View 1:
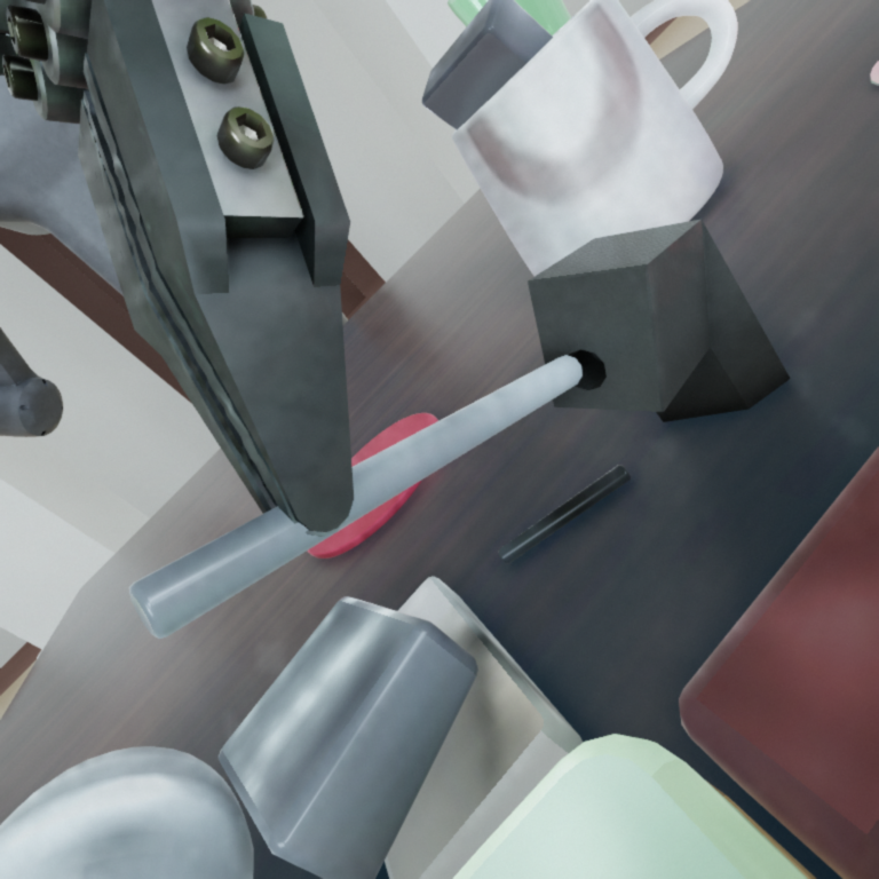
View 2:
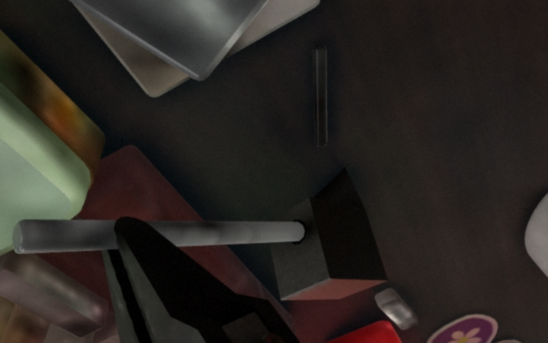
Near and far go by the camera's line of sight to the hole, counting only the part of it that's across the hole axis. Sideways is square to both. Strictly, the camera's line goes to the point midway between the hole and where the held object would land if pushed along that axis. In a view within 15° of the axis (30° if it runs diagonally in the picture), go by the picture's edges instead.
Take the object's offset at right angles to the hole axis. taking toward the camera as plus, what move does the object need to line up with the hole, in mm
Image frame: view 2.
-2.4 mm
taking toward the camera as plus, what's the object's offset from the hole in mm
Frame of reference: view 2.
+2.4 mm
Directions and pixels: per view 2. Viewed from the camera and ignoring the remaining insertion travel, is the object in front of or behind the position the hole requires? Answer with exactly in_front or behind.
in_front
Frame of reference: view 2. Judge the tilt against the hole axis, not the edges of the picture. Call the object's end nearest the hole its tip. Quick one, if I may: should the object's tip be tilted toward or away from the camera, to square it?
Toward
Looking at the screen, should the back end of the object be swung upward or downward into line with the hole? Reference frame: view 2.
upward
